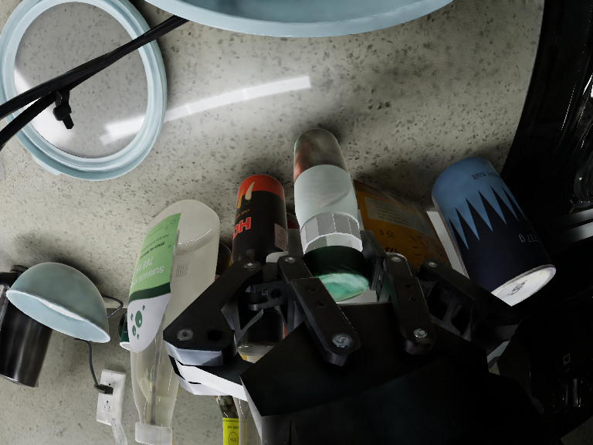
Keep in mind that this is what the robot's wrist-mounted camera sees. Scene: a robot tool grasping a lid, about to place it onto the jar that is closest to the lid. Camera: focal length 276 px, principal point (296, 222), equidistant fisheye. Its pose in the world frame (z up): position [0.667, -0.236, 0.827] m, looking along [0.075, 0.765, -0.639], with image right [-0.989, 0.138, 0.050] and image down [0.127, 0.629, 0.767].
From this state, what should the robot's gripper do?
Move the lid 2.1 mm right and 6.4 mm towards the camera. Then slide it straight on.
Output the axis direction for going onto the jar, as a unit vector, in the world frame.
[0.00, 0.00, -1.00]
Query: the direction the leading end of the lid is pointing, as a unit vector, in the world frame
[-0.02, -0.02, -1.00]
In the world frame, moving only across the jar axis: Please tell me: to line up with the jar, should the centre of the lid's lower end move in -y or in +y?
-y
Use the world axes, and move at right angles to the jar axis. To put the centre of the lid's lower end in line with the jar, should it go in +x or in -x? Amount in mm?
-x, 1.8 mm
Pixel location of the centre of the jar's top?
(332, 251)
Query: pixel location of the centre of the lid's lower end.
(331, 264)
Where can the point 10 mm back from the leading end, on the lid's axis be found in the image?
(332, 278)
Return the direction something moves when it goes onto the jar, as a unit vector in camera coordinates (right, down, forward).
[-0.05, -0.77, 0.64]
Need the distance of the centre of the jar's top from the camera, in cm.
16.3 cm
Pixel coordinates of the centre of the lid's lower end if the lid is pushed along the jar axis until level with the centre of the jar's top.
(330, 257)
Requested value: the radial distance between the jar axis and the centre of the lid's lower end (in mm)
6.8 mm
